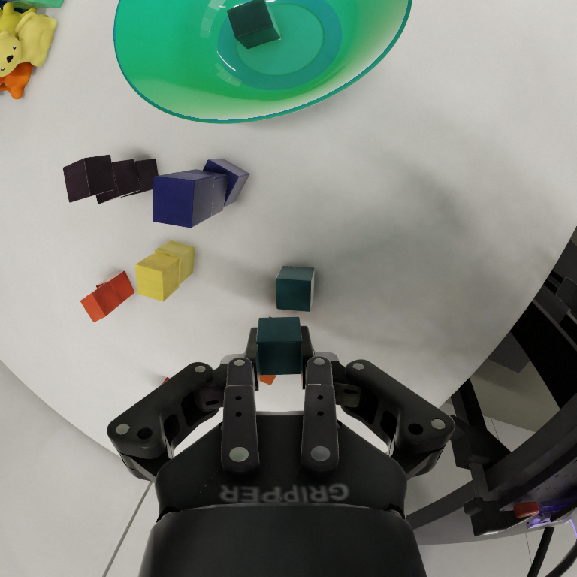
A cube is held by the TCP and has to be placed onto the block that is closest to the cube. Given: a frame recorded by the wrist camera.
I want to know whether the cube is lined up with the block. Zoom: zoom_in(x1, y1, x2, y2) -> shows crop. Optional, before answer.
zoom_in(260, 250, 390, 380)
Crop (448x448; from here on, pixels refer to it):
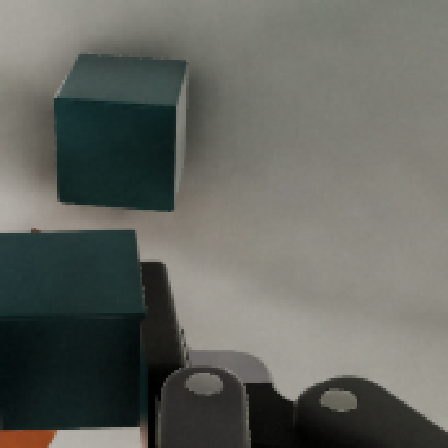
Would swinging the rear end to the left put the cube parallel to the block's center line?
yes
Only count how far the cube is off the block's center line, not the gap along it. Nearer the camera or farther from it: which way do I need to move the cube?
Nearer the camera.
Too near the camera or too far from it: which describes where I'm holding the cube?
Too far from it.
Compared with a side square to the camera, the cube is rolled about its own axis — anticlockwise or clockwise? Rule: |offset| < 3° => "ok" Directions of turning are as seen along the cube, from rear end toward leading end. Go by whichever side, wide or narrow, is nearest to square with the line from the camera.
ok
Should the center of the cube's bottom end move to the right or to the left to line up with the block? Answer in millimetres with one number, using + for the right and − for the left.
0.3
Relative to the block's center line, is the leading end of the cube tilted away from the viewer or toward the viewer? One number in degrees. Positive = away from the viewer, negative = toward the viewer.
4
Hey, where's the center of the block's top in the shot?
[114, 157]
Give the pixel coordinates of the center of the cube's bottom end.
[67, 287]
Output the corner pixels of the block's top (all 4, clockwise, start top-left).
[52, 97], [177, 106], [173, 214], [56, 204]
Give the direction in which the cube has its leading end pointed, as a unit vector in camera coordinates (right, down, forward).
[-0.03, -0.45, 0.89]
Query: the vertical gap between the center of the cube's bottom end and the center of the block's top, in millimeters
34.2 mm
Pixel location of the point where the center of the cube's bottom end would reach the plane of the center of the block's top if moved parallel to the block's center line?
[99, 194]
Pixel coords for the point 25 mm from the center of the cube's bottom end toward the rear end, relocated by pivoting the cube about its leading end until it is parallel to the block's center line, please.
[37, 373]
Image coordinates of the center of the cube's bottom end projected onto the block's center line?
[83, 246]
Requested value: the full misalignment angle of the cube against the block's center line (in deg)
12°
